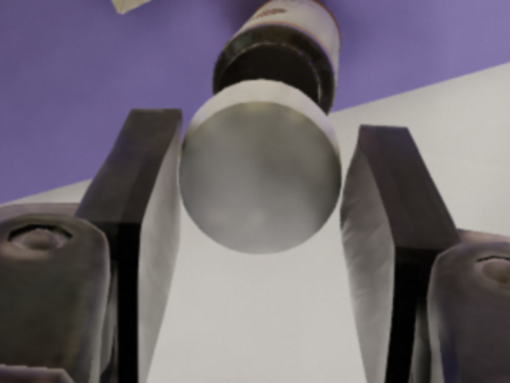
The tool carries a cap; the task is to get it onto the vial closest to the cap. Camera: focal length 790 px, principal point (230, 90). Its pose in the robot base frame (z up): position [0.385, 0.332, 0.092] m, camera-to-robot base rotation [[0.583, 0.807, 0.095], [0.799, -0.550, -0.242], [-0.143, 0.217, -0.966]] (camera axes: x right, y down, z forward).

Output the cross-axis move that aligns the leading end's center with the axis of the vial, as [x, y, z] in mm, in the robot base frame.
[-1.8, -0.9, 0.0]
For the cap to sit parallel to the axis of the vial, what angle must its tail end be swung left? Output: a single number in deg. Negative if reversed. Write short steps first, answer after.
Leading end at (260, 148)
10 mm back along its center line: (259, 171)
If it were straight, that would be at (252, 170)
The difference has a component of 6.5 px right
At about 7.5 px/mm, that's 6.5 / 7.5 = 0.9 mm
Its tail end leans asin(0.9 / 10) = 5° that way, so its leading end points left
=> 5
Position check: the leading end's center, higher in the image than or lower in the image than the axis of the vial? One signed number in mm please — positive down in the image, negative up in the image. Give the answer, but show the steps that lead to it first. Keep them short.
Leading end at (260, 148), vial at (267, 97)
Gap along the axis ≈ 28.4 mm
Pushed straight on, it lands at (277, 102)
Its miss has a component of 5.1 px down in the image
Scale that way ≈ 5.42 px/mm
Offset = 5.1 / 5.42 = 0.9 mm
=> 0.9
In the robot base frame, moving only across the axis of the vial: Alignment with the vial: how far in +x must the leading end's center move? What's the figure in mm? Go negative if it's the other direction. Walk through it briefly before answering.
Move right ≈ -1.8 mm, along [0.59, 0.81, 0.00]
Move down in the image ≈ -0.9 mm, along [0.81, -0.59, 0.00]
x: -1.8 × 0.59 + -0.9 × 0.81 = -1.8 mm
=> -1.8
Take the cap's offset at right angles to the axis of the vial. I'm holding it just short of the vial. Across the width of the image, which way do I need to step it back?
To the left.
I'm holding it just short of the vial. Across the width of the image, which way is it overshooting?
To the right.
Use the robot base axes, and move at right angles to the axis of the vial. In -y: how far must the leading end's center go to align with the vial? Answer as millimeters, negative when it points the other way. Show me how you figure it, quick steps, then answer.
Move right ≈ -1.8 mm, along [0.59, 0.81, 0.00]
Move down in the image ≈ -0.9 mm, along [0.81, -0.59, 0.00]
y: -1.8 × 0.81 + -0.9 × -0.59 = -0.9 mm
=> 0.9
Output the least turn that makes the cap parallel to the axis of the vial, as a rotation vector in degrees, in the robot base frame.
[4, -3, 0]
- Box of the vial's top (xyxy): [218, 48, 318, 145]
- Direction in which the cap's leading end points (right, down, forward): [0.06, -0.23, 0.97]
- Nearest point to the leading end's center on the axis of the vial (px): (248, 141)
